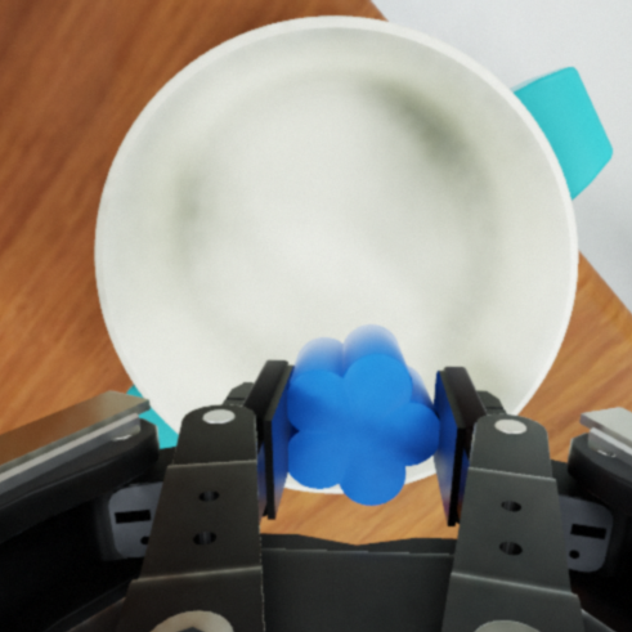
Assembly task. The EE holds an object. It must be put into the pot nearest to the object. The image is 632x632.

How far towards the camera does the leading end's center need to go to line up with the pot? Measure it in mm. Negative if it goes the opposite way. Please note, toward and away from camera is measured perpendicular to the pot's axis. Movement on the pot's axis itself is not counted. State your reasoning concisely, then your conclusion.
Leading end at (356, 388), pot at (343, 301)
Gap along the axis ≈ 6.8 mm
Pushed straight in, it lands at (355, 378)
Its miss has a component of 77.3 px away from the camera
Scale that way ≈ 3.24 px/mm
Offset = 77.3 / 3.24 = 23.9 mm
Final answer: 23.9

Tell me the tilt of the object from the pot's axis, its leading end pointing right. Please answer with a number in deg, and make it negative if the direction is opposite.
1

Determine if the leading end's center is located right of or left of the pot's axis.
Right

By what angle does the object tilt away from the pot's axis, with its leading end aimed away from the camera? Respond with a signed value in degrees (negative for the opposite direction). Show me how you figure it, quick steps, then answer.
Leading end at (356, 388)
30 mm back along its center line: (358, 425)
If it were straight, that would be at (362, 443)
The difference has a component of 17.2 px towards the camera
At about 3.56 px/mm, that's 17.2 / 3.56 = 4.8 mm
Its rear end leans asin(4.8 / 30) = 9° that way, so its leading end points away from the camera
Final answer: 9

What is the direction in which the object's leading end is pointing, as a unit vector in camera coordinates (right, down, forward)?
[-0.04, -0.33, 0.94]
